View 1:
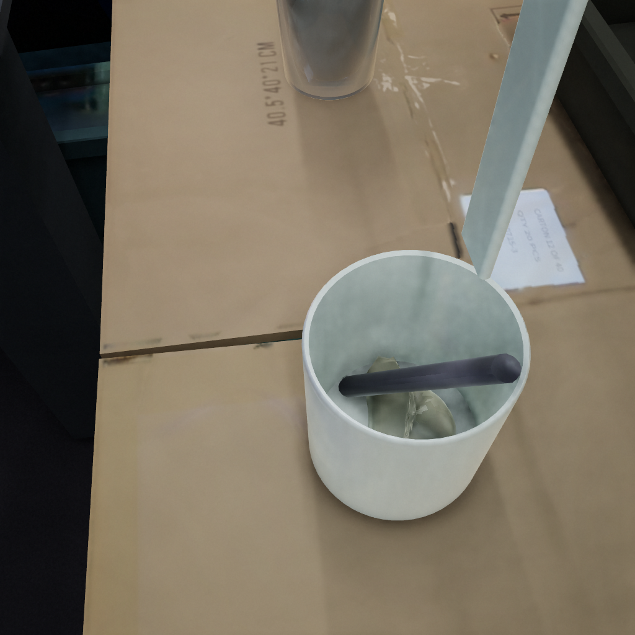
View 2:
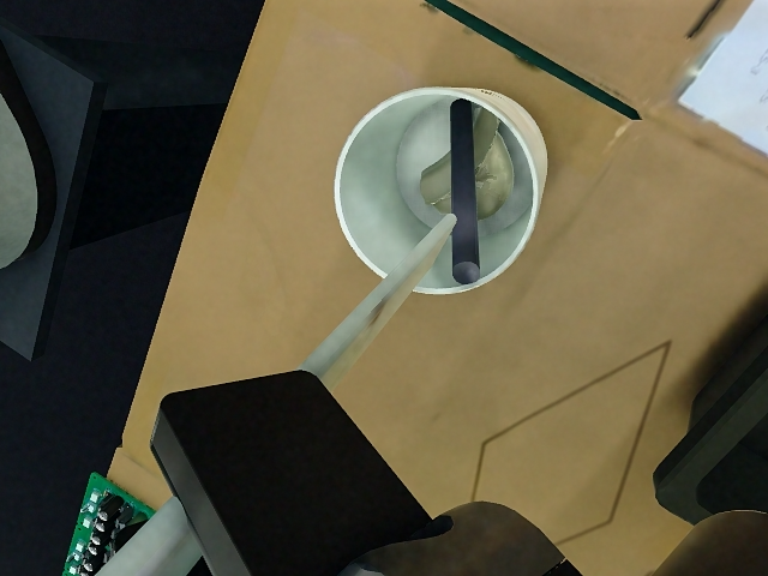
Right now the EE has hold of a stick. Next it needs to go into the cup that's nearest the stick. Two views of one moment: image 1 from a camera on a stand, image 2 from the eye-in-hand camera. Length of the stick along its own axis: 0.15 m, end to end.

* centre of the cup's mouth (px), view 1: (415, 337)
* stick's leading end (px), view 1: (475, 255)
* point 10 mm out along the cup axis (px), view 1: (418, 322)
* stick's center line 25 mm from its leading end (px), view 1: (492, 199)
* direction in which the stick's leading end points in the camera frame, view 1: [0.02, 0.54, 0.84]
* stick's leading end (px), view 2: (438, 241)
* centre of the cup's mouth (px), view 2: (430, 196)
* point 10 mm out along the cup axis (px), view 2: (424, 201)
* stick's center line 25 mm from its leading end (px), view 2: (418, 264)
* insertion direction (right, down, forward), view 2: [0.30, -0.32, 0.90]
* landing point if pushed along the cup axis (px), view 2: (462, 213)
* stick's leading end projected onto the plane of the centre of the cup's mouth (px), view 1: (452, 331)
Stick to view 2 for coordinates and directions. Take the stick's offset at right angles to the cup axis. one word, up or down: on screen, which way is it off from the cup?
down
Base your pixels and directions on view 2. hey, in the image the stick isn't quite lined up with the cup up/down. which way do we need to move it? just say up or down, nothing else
up
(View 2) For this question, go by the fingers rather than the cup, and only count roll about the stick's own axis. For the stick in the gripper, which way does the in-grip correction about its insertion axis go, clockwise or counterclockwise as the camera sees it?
counterclockwise
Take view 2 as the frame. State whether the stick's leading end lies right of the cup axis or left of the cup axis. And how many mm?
12.9 mm right
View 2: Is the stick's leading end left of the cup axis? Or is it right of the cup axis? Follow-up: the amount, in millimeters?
12.9 mm right
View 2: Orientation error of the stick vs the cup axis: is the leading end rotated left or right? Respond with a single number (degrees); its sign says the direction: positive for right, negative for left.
0.6
